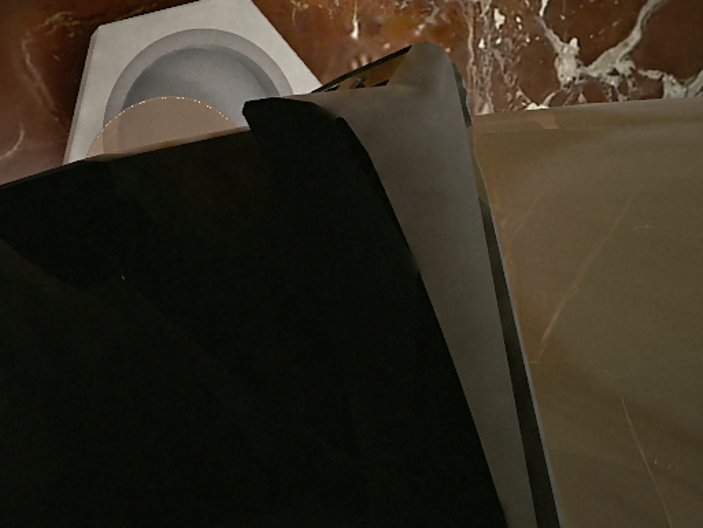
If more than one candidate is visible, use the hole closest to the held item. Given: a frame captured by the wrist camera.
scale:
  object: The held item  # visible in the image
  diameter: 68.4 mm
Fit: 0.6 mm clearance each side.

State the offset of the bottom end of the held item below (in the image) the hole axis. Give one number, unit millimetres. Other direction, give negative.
+22.8

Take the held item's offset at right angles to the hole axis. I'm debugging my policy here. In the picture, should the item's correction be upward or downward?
Upward

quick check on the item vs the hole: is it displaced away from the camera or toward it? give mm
toward the camera, 8.9 mm

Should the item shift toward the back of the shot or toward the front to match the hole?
Toward the back

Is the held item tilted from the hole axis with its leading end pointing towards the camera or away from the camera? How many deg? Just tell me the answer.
away, 1°

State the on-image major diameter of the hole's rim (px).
179 px

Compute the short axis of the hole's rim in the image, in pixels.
169 px

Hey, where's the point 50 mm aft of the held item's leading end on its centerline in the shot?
x=209, y=208

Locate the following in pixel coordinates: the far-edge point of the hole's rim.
x=282, y=161

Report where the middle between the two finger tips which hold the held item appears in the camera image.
x=478, y=244

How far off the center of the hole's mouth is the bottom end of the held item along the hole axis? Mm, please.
5.5 mm

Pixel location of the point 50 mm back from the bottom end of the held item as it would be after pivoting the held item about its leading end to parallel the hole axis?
x=213, y=210

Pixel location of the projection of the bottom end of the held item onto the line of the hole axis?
x=210, y=136
